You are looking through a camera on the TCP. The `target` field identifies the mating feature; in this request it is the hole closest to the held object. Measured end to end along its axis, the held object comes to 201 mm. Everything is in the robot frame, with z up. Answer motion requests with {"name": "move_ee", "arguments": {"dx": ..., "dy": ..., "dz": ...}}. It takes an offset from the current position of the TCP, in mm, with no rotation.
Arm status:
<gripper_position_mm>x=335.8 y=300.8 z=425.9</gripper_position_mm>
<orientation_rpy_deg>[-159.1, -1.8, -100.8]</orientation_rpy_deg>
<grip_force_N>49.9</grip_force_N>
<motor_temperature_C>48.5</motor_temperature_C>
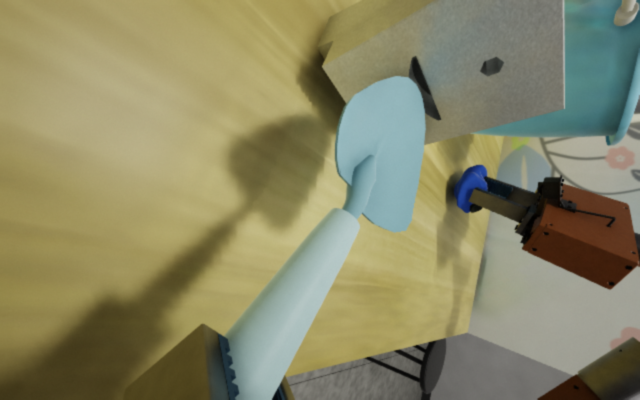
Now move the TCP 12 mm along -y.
{"name": "move_ee", "arguments": {"dx": 0.0, "dy": -12.0, "dz": 0.0}}
